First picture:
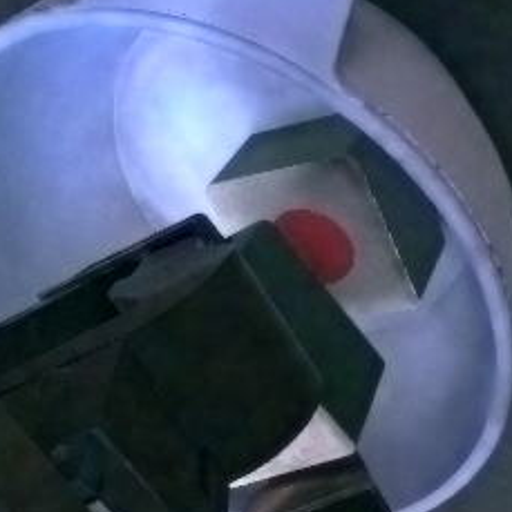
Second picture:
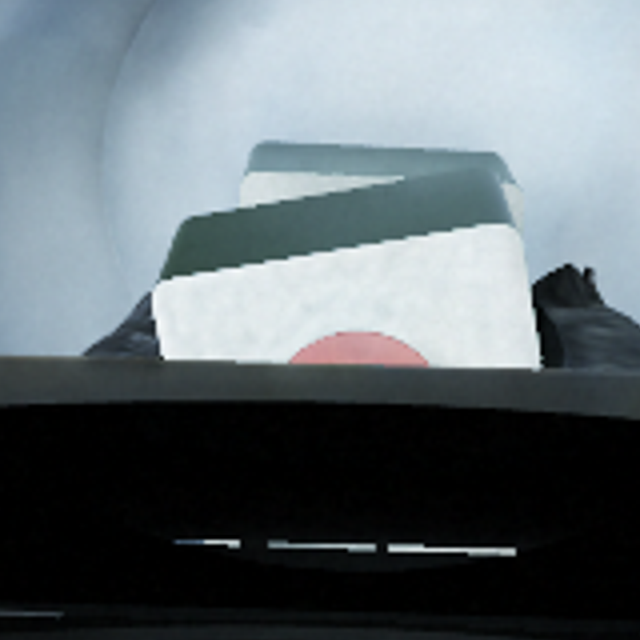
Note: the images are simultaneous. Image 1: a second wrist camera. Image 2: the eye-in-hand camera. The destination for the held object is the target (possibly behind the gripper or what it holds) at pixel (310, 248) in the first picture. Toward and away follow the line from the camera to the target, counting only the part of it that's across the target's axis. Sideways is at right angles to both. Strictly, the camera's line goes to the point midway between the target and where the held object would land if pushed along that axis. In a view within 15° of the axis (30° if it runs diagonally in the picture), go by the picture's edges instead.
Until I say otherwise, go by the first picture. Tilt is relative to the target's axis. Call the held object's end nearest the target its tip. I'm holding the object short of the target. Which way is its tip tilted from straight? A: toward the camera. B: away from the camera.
B
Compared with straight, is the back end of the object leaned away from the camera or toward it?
Toward the camera
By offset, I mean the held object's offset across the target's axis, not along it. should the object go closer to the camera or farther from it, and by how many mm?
closer to the camera, 4.3 mm
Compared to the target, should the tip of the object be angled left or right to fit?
Right.
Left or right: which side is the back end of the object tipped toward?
Right
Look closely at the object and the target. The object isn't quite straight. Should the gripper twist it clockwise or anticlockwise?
clockwise
